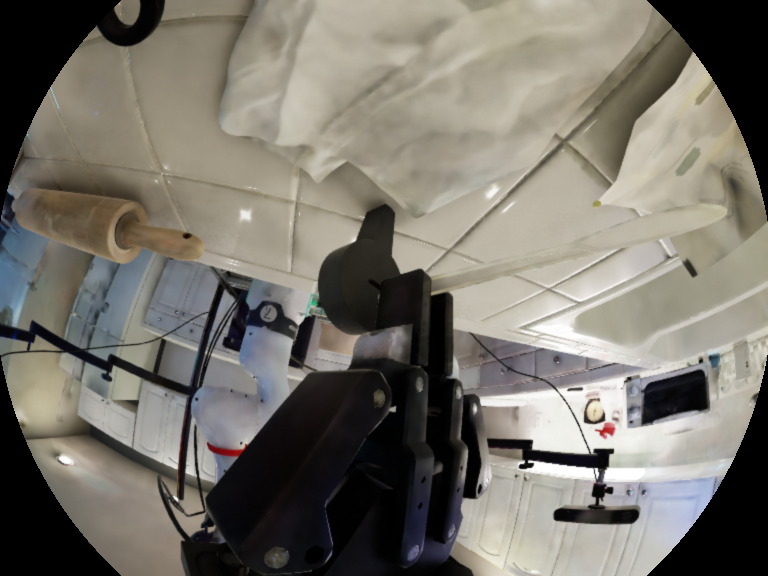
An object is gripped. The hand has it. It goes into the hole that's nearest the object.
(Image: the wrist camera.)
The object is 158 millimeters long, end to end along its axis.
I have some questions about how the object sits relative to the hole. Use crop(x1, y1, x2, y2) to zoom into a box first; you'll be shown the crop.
crop(350, 240, 470, 360)
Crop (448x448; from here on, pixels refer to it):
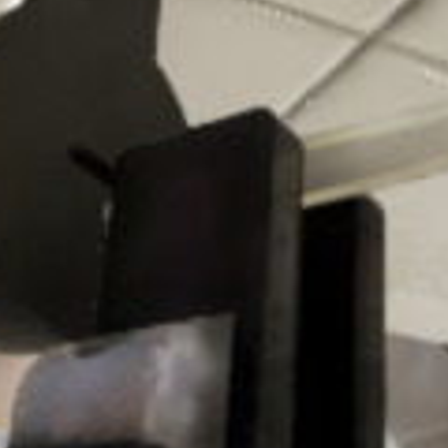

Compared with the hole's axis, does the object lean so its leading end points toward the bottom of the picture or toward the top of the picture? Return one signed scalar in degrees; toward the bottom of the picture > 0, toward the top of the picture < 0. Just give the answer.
1

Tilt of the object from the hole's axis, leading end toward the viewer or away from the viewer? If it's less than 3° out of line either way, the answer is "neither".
neither

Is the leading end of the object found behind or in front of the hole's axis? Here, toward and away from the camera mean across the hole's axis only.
in front
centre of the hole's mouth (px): (97, 168)
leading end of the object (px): (109, 220)
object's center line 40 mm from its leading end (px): (390, 152)
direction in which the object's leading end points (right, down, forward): [-0.76, 0.20, 0.62]
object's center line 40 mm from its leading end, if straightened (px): (392, 162)
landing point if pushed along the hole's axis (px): (96, 222)
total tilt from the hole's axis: 1°
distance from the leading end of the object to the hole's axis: 7.4 mm
